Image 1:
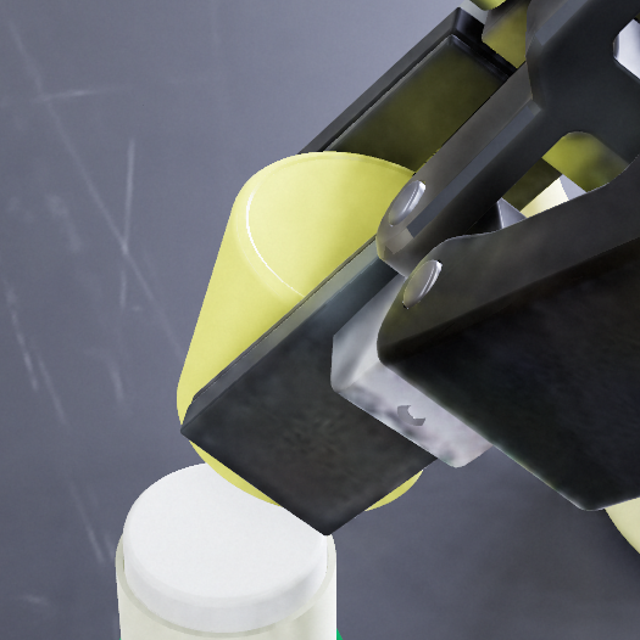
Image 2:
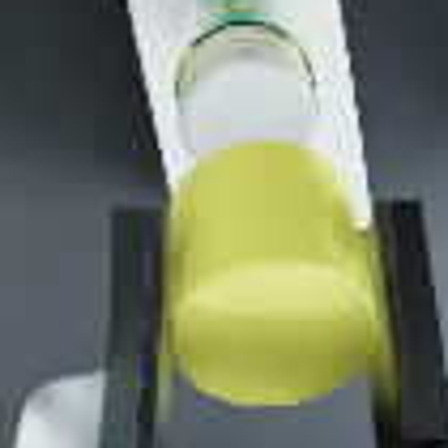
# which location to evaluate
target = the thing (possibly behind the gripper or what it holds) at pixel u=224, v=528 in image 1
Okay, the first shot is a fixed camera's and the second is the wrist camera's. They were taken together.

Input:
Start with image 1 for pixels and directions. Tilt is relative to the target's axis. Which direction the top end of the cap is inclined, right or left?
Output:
It is inclined to the right.

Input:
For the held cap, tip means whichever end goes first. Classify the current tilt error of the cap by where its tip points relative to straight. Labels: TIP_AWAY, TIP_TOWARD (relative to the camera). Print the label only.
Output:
TIP_AWAY

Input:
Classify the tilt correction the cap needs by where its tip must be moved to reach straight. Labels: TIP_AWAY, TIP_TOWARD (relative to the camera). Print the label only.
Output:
TIP_TOWARD

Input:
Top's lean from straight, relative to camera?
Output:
2° toward the camera.

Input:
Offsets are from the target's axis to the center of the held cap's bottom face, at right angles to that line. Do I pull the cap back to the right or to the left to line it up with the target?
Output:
left

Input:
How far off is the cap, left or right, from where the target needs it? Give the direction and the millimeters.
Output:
9.8 mm right

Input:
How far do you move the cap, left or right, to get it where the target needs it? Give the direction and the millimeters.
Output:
9.8 mm left

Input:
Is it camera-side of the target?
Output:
Yes.

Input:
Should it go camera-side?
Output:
No.

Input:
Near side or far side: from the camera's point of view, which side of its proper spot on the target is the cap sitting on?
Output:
Near side
